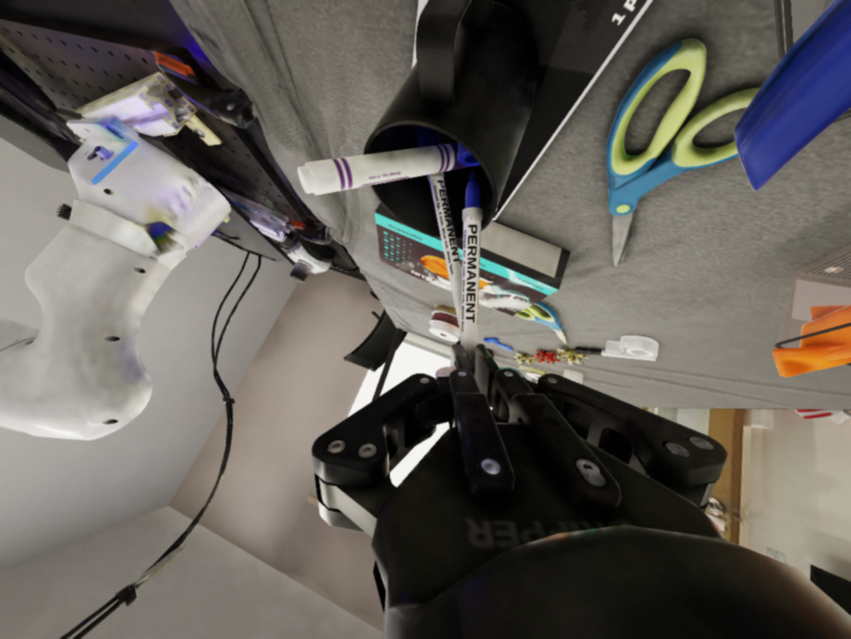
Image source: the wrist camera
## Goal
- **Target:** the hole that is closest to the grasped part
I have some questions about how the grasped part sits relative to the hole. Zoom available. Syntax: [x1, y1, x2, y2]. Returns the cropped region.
[420, 140, 520, 240]
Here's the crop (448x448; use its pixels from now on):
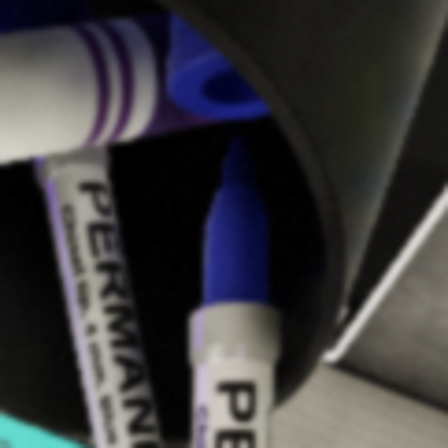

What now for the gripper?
Shift the grasped part 3 mm away from the camera. Then slide it straight in.

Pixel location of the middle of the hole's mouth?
(238, 87)

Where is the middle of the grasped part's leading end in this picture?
(239, 137)

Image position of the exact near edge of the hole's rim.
(239, 69)

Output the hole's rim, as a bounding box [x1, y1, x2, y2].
[203, 69, 274, 104]

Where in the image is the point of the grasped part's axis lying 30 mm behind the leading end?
(232, 371)

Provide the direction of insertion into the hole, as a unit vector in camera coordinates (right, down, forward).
[0.01, -0.99, -0.12]

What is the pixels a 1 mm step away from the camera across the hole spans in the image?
3.7

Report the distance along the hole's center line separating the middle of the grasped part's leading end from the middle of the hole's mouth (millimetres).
8 mm

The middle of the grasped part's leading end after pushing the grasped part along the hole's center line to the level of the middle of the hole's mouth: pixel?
(241, 75)

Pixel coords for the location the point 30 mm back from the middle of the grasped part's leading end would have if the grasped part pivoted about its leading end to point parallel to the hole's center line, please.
(231, 372)

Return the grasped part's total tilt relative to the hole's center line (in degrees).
1 deg
